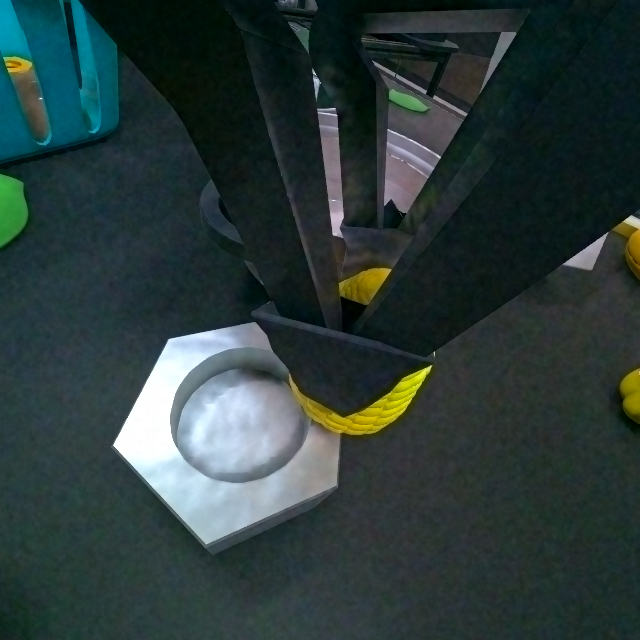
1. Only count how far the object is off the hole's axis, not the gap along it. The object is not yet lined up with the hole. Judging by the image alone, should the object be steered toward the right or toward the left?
Toward the left
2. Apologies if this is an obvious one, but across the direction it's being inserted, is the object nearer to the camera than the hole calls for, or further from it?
further
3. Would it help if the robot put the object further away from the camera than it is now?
No
